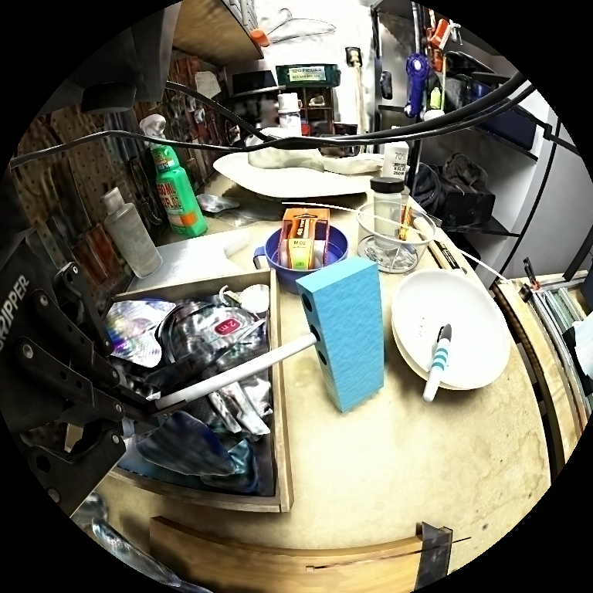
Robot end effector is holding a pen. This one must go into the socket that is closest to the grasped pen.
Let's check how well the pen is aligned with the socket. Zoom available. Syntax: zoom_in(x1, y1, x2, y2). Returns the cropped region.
zoom_in(240, 290, 340, 390)
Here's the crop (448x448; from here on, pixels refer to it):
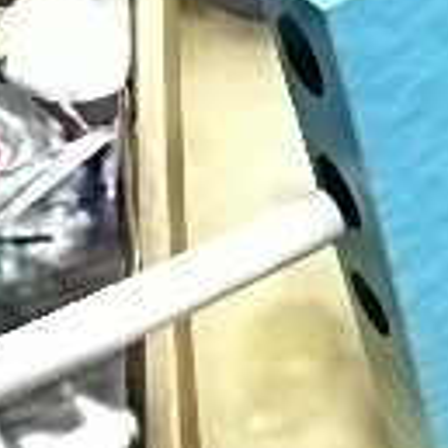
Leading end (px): [330, 213]
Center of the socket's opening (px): [338, 191]
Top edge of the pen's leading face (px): [317, 188]
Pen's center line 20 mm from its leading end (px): [212, 271]
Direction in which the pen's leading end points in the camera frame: [0.86, -0.36, 0.35]
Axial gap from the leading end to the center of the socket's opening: 2 mm
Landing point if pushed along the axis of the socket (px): [341, 207]

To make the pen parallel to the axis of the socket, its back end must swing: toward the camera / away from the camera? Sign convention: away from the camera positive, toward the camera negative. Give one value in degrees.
7

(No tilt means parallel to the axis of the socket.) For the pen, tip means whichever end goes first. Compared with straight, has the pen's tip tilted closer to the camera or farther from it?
Farther from the camera.

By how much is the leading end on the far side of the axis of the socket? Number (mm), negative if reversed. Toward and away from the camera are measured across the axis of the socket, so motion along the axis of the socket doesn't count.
3
